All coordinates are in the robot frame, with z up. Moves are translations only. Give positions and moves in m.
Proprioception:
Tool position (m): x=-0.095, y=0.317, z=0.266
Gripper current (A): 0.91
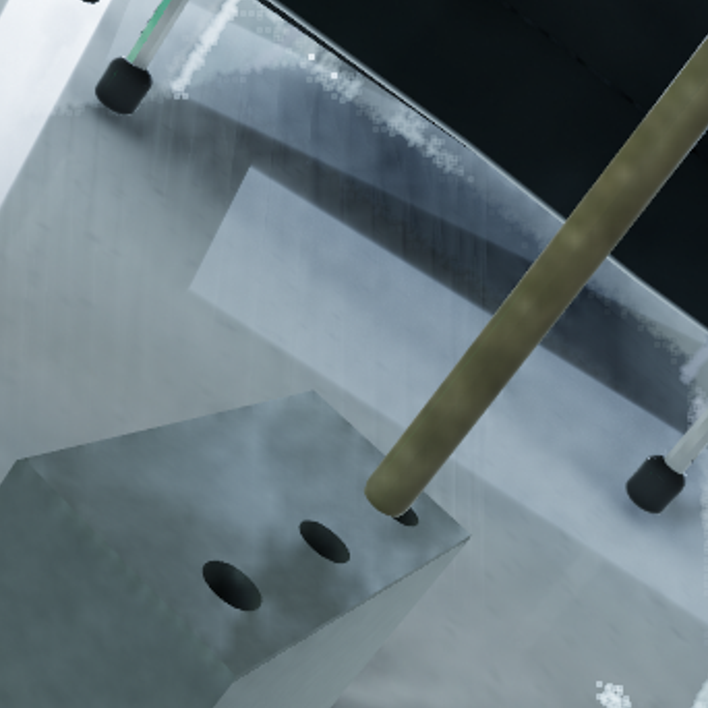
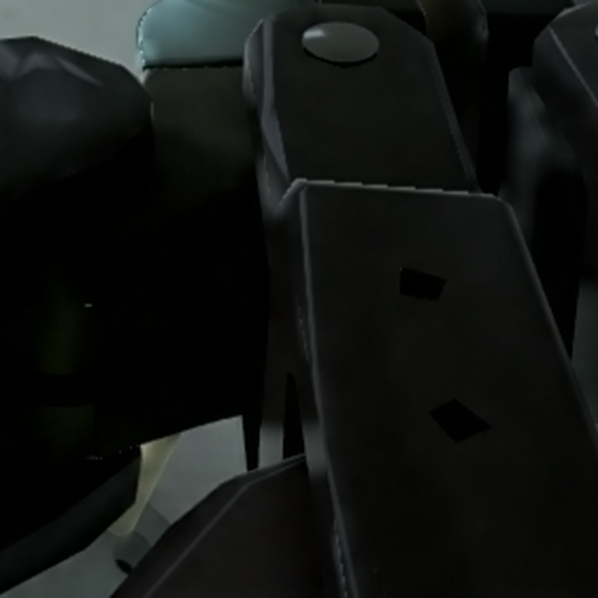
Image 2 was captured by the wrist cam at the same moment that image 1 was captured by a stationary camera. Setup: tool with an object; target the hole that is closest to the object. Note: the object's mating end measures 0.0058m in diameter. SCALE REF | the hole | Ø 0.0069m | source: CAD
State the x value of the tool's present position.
-0.095 m
